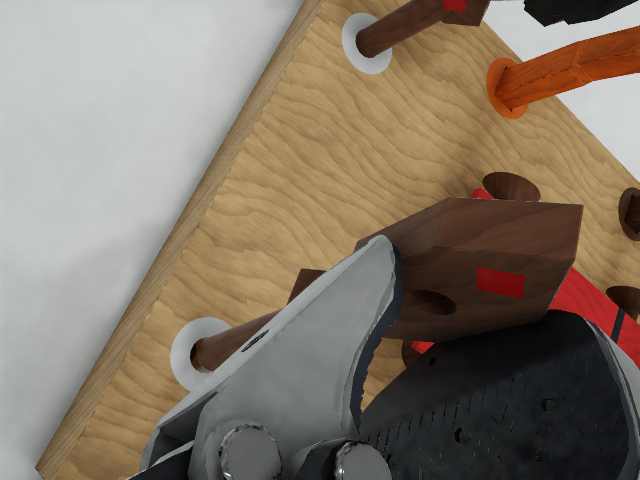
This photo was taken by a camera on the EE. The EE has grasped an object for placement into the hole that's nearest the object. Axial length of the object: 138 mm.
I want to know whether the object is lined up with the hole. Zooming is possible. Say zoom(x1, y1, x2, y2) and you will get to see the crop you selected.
zoom(150, 310, 250, 410)
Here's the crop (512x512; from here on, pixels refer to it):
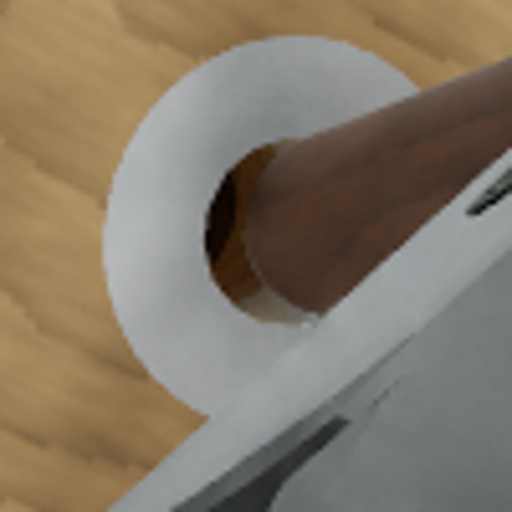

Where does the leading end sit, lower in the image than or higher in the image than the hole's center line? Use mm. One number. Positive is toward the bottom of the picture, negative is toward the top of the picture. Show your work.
Leading end at [309, 232], hole at [292, 231]
Gap along the axis ≈ 1.8 mm
Pushed straight in, it lands at [298, 230]
Its miss has a component of 2.1 px toward the top of the picture
Scale that way ≈ 16.54 px/mm
Offset = 2.1 / 16.54 = 0.1 mm
=> -0.1

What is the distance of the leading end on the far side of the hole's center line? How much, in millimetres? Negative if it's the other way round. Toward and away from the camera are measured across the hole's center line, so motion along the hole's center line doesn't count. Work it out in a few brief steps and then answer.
Leading end at [309, 232], hole at [292, 231]
Gap along the axis ≈ 1.8 mm
Pushed straight in, it lands at [298, 230]
Its miss has a component of 6.0 px further from the camera
Scale that way ≈ 15.09 px/mm
Offset = 6.0 / 15.09 = 0.4 mm
=> 0.4

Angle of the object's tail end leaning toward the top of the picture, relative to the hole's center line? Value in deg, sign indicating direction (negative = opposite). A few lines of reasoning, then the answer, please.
Leading end at [309, 232]
20 mm back along its center line: [443, 187]
If it were straight, that would be at [447, 257]
The difference has a component of 67.7 px toward the top of the picture
At about 18.09 px/mm, that's 67.7 / 18.09 = 3.7 mm
Its tail end leans asin(3.7 / 20) = 11° that way, so its leading end points toward the bottom of the picture
=> 11

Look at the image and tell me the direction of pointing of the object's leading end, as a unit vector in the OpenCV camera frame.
[-0.52, 0.27, 0.81]

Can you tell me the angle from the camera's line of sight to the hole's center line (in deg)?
23°
